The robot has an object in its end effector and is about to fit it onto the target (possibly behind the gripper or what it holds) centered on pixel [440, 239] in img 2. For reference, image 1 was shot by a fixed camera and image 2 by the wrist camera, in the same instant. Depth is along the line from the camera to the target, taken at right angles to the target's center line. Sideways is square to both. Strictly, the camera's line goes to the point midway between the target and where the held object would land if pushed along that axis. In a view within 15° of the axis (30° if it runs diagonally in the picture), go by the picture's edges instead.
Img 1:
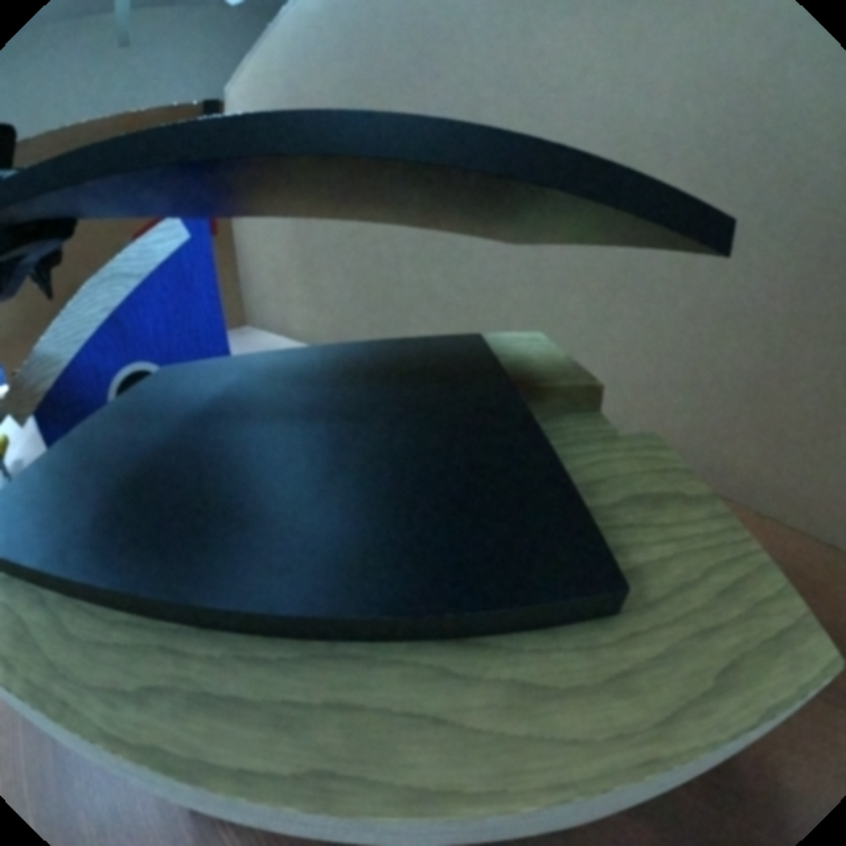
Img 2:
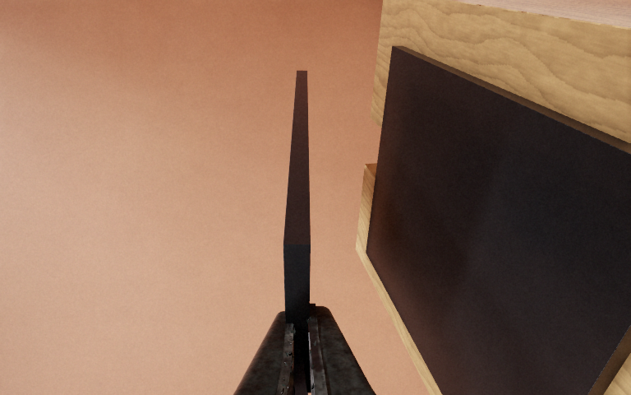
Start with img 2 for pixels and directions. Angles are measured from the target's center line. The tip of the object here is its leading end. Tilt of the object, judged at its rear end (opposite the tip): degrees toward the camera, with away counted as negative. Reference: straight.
-9.8°
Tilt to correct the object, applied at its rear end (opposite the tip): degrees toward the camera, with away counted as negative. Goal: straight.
9.8°
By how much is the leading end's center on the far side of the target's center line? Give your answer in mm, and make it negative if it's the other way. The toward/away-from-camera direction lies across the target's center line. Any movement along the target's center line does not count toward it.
+22.6
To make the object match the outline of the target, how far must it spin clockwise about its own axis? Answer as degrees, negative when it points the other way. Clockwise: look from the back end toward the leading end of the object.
-0.9
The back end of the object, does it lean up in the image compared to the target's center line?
yes
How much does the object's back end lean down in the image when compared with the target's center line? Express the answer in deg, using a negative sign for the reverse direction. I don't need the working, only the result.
-6.5
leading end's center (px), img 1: x=299, y=205
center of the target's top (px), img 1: x=242, y=410
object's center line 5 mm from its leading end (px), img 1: x=302, y=185
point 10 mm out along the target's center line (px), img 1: x=232, y=371
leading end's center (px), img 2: x=306, y=255
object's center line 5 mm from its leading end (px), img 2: x=294, y=255
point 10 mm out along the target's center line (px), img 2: x=414, y=242
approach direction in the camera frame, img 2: [0.97, -0.08, 0.21]
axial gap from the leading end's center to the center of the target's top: 45.6 mm
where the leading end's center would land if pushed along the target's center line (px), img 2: x=413, y=243
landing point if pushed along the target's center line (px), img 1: x=322, y=382
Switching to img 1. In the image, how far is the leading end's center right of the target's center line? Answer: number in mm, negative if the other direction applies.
+21.5
